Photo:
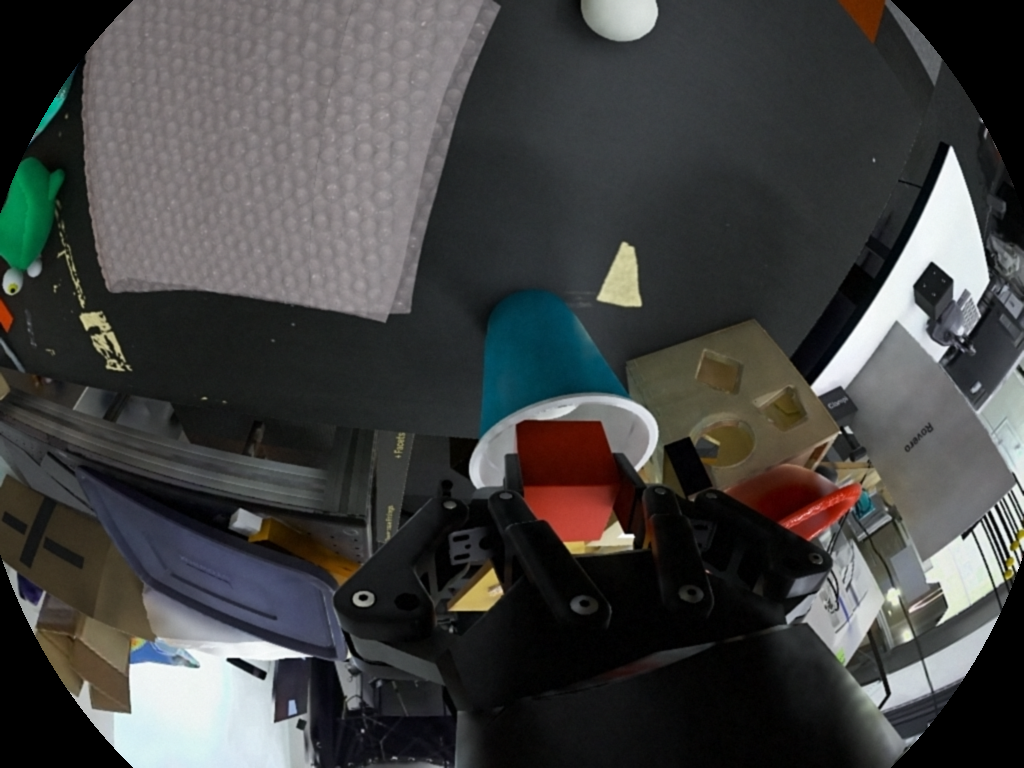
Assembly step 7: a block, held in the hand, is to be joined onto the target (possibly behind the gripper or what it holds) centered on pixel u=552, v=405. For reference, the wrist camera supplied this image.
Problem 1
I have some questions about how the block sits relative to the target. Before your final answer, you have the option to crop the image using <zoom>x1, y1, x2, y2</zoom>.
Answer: <zoom>450, 340, 690, 580</zoom>
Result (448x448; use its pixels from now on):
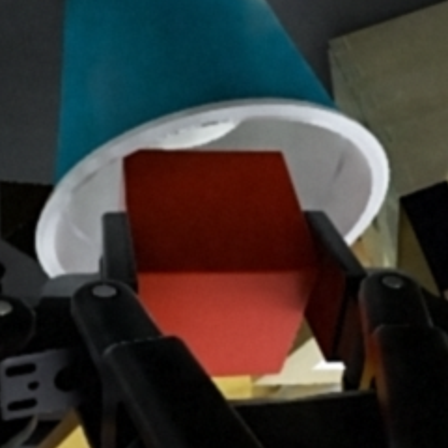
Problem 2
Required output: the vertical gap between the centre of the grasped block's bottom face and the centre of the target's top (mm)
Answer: 31.4
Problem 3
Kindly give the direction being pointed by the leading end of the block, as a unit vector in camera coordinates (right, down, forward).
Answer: [-0.03, -0.55, 0.84]
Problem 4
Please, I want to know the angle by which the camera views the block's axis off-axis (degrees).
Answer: 44
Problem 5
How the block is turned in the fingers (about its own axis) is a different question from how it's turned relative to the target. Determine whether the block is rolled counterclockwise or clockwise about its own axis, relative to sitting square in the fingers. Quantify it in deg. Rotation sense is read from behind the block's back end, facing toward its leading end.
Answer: 1° clockwise
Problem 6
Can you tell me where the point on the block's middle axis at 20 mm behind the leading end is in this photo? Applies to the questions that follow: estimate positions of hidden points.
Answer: x=202, y=259
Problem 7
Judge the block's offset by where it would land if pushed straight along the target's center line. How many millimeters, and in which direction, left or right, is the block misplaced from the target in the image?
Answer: 5.7 mm, left
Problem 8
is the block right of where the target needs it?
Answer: no
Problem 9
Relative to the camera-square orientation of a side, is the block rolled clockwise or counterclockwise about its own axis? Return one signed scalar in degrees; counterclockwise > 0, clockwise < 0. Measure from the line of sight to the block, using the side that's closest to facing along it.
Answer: -14
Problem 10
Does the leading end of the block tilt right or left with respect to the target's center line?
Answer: right
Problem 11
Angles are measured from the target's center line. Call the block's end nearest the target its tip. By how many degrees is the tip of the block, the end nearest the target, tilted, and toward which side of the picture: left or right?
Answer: 3° to the right
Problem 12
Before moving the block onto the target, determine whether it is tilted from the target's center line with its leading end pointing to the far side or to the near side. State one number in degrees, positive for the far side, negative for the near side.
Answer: 13
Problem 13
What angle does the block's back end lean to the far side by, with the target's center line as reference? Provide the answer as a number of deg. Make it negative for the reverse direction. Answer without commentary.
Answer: -13
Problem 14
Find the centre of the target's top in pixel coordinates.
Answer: x=192, y=123
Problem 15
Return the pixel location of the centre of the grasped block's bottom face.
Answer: x=194, y=208
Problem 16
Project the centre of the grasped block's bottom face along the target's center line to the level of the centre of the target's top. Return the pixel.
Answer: x=174, y=127
